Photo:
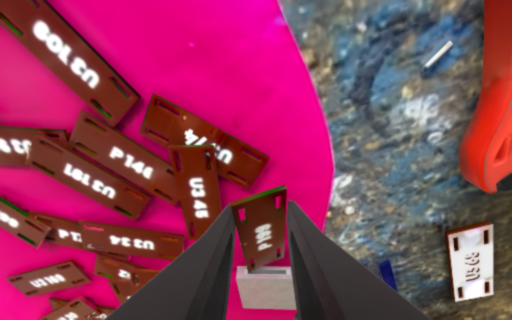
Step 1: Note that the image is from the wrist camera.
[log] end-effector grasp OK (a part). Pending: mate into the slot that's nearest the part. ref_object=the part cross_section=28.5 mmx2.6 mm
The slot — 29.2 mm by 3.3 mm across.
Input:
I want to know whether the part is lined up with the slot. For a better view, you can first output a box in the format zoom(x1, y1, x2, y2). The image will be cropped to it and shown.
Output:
zoom(200, 170, 350, 320)
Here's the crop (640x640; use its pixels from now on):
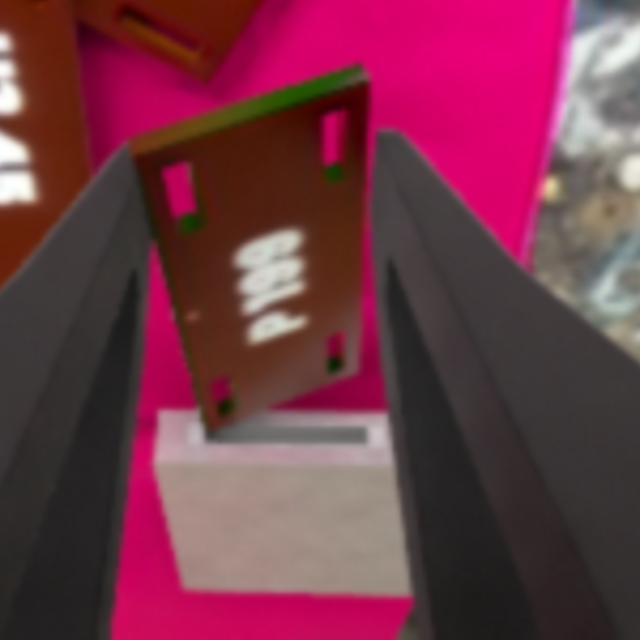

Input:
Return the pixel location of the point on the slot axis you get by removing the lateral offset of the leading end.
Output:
(283, 407)

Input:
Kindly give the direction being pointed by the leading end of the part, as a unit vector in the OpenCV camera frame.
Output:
[0.07, 0.73, 0.68]

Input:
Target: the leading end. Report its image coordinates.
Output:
(280, 395)

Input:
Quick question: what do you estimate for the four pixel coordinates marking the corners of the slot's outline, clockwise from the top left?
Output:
(204, 424), (368, 426), (369, 445), (203, 442)

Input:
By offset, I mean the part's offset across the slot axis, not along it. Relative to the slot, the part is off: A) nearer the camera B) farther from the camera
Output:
B

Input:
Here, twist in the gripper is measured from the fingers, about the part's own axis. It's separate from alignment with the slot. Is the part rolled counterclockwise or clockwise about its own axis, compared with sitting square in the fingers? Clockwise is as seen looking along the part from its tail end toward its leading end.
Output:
counterclockwise

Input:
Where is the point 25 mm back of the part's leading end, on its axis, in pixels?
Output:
(273, 329)

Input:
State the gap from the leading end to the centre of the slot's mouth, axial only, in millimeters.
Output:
9.4

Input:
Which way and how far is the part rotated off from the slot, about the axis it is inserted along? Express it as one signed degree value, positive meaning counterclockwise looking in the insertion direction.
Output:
+21.3°

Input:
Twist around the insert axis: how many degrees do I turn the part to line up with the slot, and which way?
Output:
21.3°, clockwise

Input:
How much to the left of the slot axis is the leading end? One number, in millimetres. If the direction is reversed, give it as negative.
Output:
+0.4

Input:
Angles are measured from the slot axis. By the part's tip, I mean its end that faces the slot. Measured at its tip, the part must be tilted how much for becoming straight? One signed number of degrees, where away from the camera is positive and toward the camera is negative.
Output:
-7.0°

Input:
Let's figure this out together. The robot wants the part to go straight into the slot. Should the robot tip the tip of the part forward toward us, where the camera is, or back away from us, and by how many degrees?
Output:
Forward toward us, 7.0 degrees.

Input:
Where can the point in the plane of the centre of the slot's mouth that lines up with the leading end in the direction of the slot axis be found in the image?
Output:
(282, 423)

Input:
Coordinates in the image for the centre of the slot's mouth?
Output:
(285, 434)
